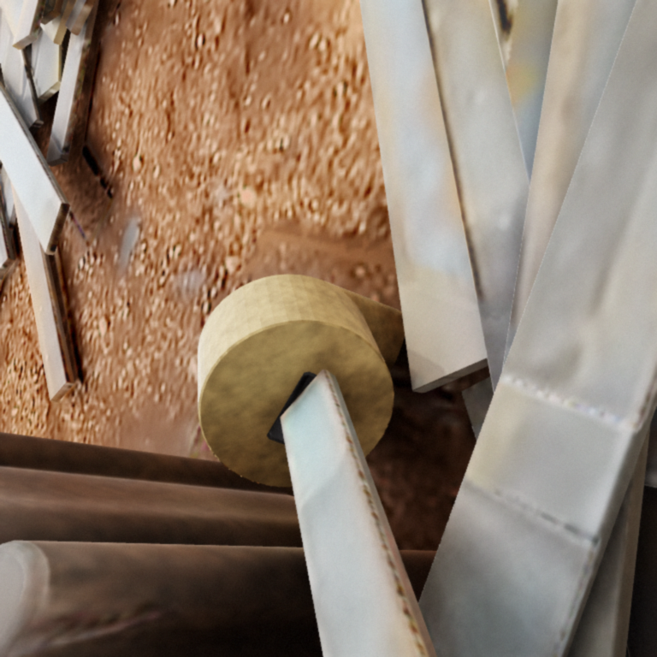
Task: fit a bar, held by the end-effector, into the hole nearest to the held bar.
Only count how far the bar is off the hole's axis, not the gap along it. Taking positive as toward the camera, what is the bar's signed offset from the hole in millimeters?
+5.8 mm
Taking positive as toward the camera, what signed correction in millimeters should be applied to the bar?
-5.8 mm
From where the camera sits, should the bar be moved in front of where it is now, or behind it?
behind
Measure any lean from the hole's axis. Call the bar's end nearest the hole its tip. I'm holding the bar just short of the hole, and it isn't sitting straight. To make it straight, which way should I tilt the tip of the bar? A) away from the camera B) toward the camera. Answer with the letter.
B
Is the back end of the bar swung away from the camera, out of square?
No
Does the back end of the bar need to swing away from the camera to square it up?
Yes
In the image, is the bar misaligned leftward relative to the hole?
No
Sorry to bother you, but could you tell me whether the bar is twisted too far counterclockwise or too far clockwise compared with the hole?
Clockwise
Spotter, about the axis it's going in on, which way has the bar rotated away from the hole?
Clockwise
